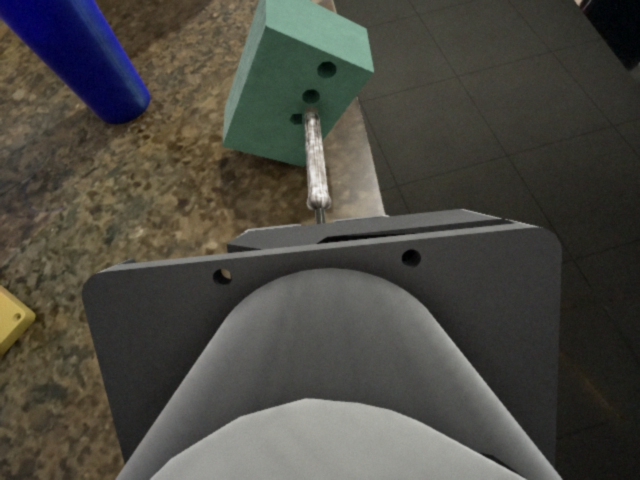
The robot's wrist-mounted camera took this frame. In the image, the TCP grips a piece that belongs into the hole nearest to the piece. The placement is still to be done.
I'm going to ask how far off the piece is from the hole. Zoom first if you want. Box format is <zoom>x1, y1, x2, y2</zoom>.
<zoom>260, 60, 360, 160</zoom>
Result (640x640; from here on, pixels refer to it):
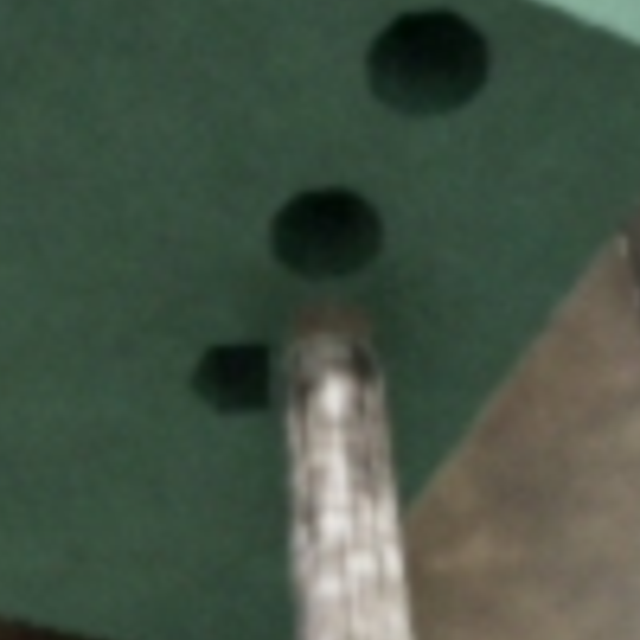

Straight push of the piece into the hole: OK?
Not yet. Shift the piece 0.7 mm right and 6.9 mm closer to the camera. Then guide it straight in.

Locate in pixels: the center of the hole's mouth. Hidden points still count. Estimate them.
(326, 234)

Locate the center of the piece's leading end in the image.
(325, 321)

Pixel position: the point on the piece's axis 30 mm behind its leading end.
(347, 562)

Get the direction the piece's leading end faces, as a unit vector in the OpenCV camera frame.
[-0.08, -0.91, 0.40]

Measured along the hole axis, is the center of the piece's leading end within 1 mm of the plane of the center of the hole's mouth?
no

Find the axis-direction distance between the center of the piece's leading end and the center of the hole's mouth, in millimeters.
4.3 mm

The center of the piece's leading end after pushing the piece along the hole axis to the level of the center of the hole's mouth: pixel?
(322, 289)

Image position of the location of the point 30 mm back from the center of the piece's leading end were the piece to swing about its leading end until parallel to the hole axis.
(341, 562)
